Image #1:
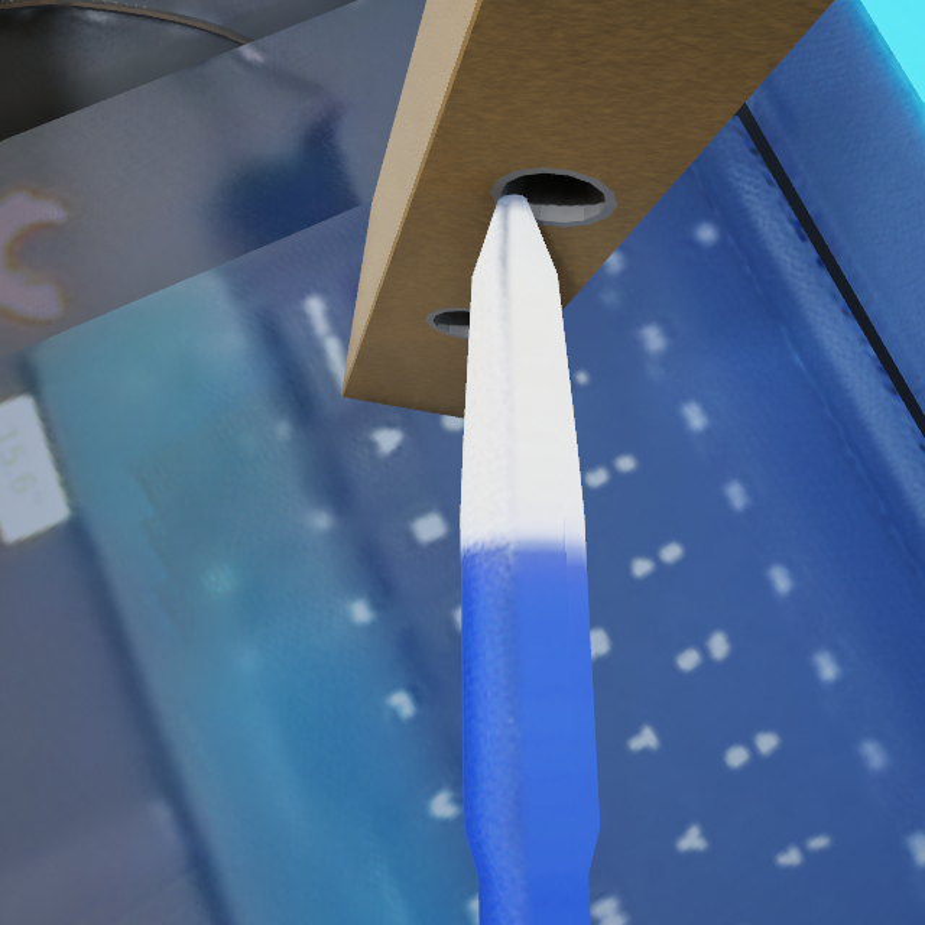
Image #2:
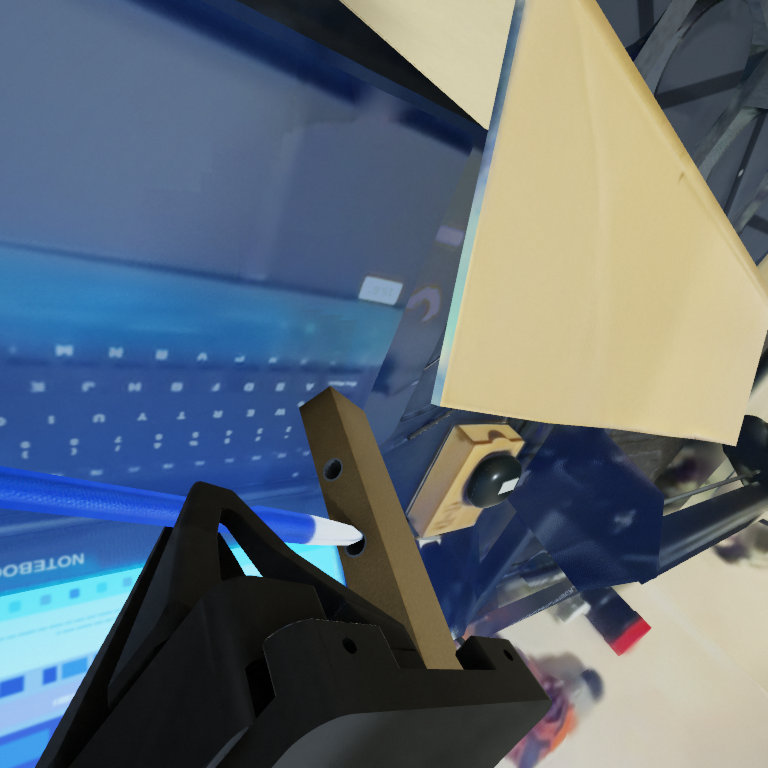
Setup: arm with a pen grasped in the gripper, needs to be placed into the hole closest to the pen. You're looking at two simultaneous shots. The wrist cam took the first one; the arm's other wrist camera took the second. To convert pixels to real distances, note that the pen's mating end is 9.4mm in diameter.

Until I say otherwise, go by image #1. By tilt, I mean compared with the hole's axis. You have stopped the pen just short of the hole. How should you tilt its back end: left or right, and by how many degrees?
Left, 8°
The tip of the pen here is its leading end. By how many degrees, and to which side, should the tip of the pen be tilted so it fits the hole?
8° to the right
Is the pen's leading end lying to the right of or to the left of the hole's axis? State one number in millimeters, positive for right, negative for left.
-4.1
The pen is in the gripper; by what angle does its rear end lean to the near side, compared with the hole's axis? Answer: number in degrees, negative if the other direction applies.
1
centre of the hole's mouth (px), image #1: (553, 198)
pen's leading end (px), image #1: (512, 201)
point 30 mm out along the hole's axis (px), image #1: (518, 490)
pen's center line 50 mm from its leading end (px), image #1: (528, 711)
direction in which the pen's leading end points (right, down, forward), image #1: [-0.02, -0.97, 0.23]
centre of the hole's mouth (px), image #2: (355, 543)
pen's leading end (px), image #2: (360, 536)
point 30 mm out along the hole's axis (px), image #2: (315, 530)
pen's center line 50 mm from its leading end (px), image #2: (277, 525)
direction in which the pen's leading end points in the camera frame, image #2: [0.59, 0.33, 0.74]
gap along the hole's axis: 0.6 mm
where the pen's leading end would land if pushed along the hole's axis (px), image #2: (361, 537)
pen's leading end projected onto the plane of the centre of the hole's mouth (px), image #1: (513, 195)
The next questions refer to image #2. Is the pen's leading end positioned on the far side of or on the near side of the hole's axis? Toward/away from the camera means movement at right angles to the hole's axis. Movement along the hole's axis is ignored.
near side
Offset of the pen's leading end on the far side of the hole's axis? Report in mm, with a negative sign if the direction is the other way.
-2.1
